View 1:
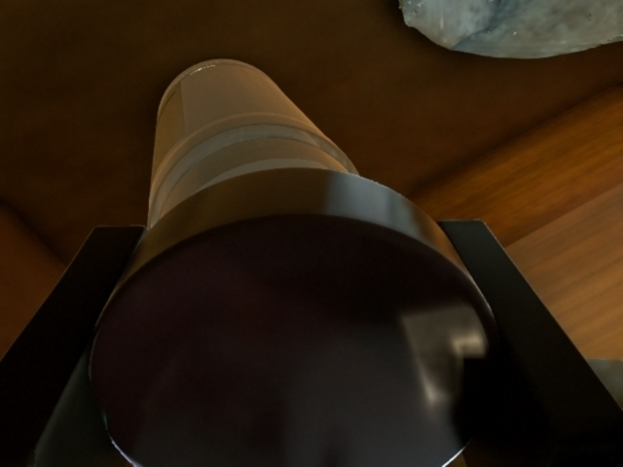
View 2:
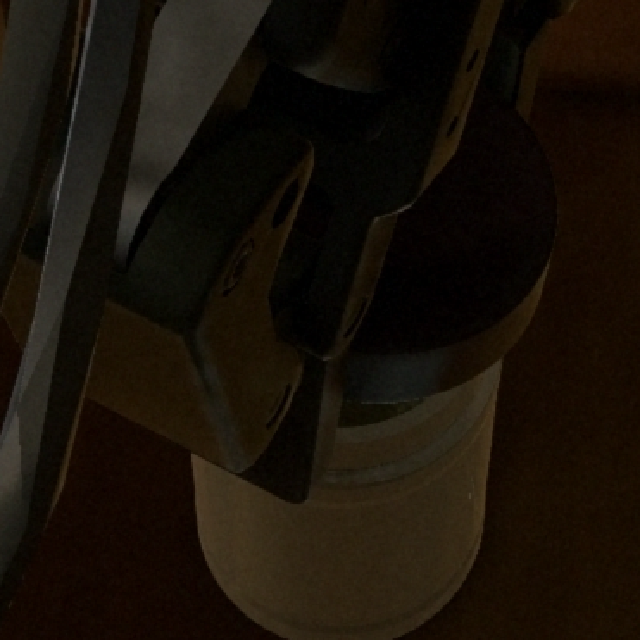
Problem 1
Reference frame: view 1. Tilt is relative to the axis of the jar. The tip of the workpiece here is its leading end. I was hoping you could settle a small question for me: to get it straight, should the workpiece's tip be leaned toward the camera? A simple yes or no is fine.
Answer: Yes
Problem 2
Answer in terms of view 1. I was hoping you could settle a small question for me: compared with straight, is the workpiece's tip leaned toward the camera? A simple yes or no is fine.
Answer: No
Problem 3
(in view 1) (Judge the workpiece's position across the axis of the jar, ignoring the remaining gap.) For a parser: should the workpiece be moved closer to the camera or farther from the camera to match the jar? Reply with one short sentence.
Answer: It should be moved farther from the camera.
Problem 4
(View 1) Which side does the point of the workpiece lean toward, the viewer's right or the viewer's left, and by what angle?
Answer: The viewer's right, 12.2°
